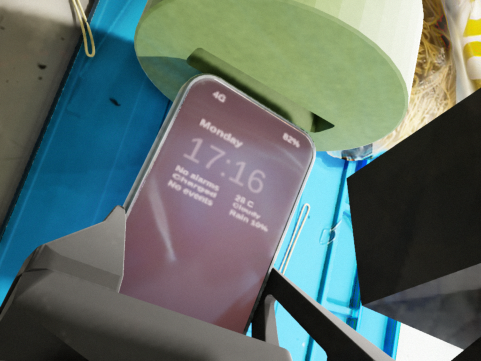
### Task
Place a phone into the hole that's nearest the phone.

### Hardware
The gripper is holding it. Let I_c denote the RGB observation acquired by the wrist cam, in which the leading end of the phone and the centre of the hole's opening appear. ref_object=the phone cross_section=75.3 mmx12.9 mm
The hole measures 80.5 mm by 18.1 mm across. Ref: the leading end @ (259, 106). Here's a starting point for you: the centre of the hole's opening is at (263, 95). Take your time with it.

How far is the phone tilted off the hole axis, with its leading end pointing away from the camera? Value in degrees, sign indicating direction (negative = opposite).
-4

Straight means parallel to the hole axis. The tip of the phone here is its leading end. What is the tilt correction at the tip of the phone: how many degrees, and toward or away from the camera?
4° away from the camera

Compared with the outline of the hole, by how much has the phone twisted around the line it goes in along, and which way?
Anticlockwise, 2°.

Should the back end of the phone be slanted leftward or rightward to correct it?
It should be slanted rightward.

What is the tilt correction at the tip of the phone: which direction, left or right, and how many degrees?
Left, 7°
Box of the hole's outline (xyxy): [183, 46, 336, 133]
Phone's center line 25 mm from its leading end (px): (240, 151)
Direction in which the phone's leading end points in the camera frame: [0.39, -0.90, 0.18]
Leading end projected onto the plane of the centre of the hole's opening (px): (262, 97)
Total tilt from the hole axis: 8°
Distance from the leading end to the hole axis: 2.2 mm
